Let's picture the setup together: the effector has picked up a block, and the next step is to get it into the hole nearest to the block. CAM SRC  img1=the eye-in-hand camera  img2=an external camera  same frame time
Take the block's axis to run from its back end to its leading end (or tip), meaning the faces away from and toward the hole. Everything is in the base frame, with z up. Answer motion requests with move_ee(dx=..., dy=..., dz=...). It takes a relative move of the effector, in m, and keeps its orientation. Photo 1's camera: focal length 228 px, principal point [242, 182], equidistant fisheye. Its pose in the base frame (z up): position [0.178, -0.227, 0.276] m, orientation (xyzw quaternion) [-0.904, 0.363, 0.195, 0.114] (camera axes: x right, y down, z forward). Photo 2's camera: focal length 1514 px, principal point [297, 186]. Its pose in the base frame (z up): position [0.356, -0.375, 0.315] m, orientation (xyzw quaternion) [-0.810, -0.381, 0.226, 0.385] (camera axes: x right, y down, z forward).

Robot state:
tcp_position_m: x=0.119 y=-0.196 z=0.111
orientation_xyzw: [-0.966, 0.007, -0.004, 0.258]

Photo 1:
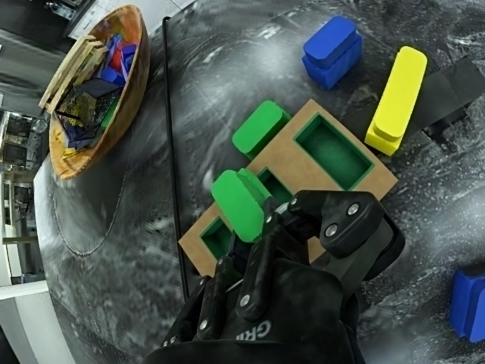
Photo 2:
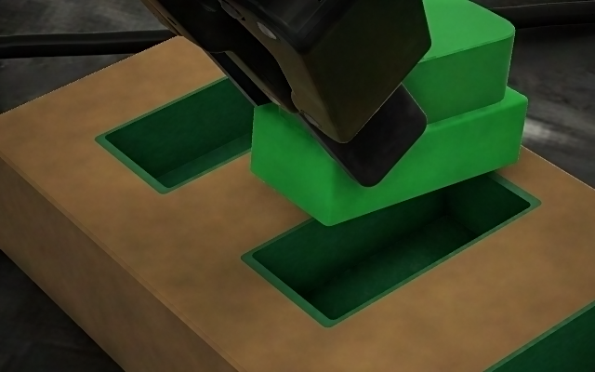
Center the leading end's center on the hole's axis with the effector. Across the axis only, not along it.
move_ee(dx=0.011, dy=-0.007, dz=0.000)
